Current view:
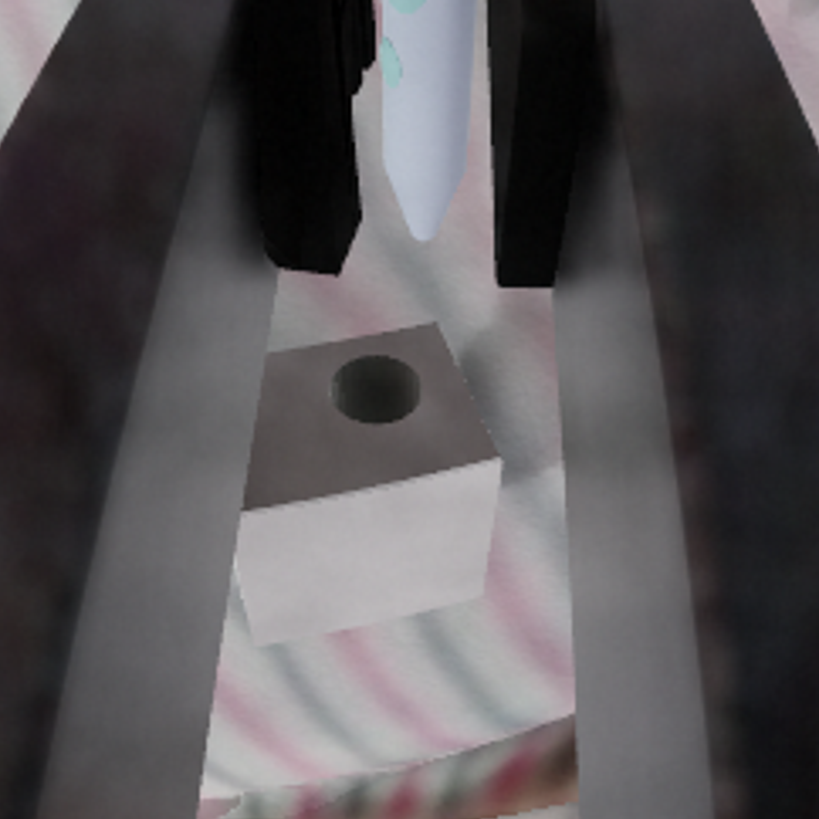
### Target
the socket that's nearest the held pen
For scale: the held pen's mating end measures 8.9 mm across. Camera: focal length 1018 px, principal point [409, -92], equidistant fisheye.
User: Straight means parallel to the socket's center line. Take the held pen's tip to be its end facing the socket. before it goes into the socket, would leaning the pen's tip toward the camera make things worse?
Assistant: no
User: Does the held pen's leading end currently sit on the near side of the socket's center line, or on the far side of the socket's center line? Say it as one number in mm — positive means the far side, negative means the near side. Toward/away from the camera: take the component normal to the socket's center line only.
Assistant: 6
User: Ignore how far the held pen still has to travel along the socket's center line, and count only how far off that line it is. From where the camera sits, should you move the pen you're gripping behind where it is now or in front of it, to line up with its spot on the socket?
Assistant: In front
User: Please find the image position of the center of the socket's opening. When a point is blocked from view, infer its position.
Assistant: [376, 389]
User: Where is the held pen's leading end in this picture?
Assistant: [424, 231]
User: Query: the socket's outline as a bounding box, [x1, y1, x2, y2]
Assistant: [329, 355, 422, 424]
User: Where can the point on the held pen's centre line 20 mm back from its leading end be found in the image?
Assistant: [427, 107]
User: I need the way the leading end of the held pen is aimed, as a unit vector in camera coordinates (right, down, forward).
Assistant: [-0.01, 0.85, 0.53]
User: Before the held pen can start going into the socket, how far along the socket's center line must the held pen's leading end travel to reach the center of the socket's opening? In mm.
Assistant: 22 mm
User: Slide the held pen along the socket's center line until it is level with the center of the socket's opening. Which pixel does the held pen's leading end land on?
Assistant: [419, 355]
